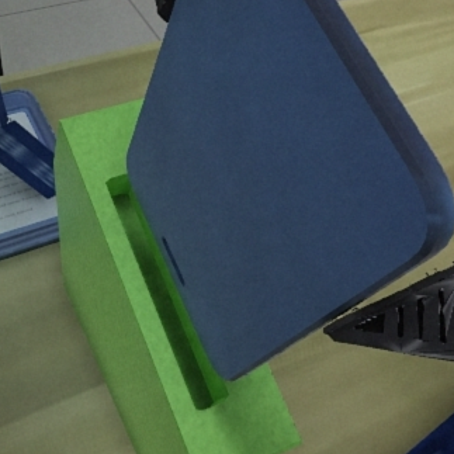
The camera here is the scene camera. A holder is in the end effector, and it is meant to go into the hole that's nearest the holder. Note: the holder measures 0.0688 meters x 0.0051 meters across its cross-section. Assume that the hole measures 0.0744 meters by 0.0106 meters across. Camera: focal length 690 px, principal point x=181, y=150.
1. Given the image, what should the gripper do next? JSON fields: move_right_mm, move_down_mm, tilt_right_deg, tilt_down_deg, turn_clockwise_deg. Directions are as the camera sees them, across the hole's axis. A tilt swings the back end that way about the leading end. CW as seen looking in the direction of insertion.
{"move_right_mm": -0.2, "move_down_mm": 0.2, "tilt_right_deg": 0, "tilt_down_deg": 1, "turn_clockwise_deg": 1}
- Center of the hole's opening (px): x=164, y=283
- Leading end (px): x=175, y=267
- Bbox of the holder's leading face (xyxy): [126, 172, 229, 373]
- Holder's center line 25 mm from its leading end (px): x=196, y=235
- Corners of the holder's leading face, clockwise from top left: x=126, y=177, x=142, y=172, x=229, y=366, x=213, y=373
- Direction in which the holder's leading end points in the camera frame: [-0.21, 0.47, 0.86]
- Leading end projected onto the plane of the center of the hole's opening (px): x=164, y=282
